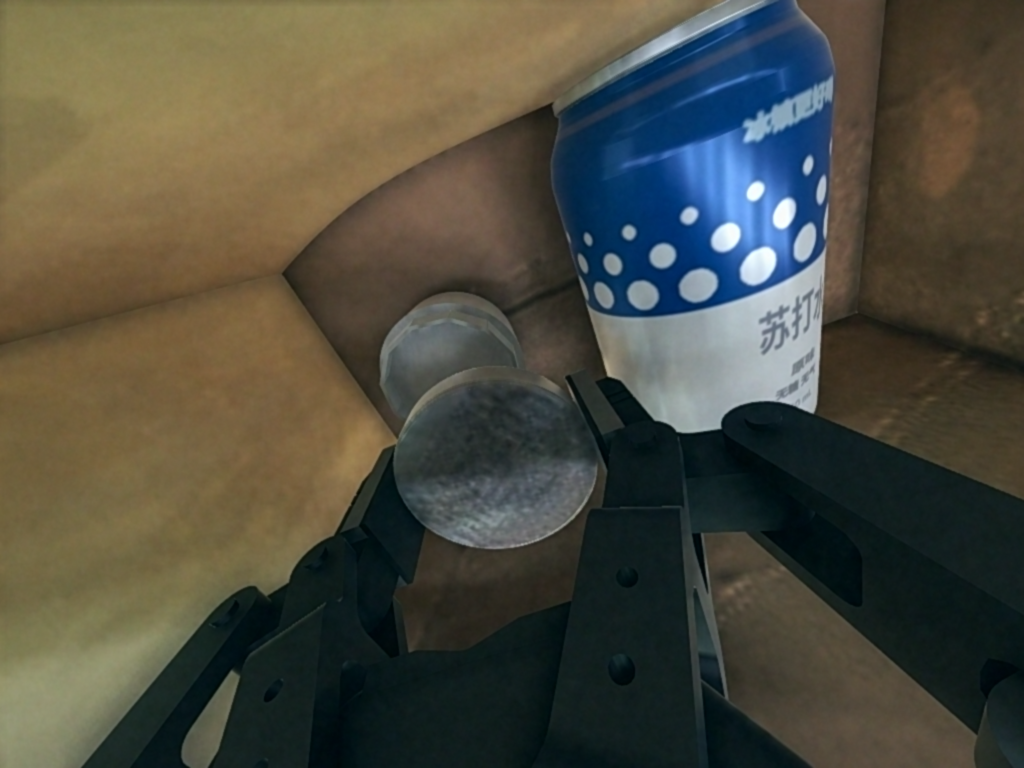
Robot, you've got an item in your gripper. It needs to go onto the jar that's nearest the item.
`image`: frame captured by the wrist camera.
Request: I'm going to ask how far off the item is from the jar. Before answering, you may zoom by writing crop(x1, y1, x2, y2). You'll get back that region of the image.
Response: crop(270, 210, 620, 560)
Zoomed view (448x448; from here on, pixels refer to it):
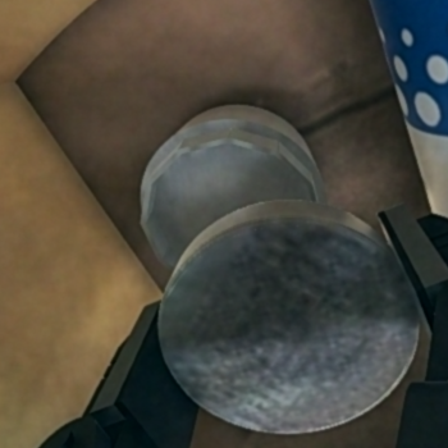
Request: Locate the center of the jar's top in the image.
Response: [232, 224]
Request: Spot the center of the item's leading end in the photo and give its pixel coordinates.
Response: [290, 309]
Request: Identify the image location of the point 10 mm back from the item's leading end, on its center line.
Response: [290, 335]
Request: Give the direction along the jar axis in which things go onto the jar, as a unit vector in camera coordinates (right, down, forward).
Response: [-0.05, -0.50, 0.87]
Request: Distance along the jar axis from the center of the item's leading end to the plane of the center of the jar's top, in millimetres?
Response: 26.7 mm
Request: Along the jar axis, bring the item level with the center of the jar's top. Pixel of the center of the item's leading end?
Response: [289, 248]
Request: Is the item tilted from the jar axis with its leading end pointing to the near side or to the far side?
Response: far side
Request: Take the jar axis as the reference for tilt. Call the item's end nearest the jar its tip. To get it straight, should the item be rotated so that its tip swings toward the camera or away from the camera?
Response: Toward the camera
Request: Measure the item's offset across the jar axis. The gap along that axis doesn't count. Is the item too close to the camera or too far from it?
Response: Too far
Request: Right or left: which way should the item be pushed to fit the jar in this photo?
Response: It should be pushed to the left.
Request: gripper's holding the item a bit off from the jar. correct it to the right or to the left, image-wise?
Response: to the left
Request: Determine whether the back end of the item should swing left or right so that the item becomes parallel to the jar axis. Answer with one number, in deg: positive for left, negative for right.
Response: -2
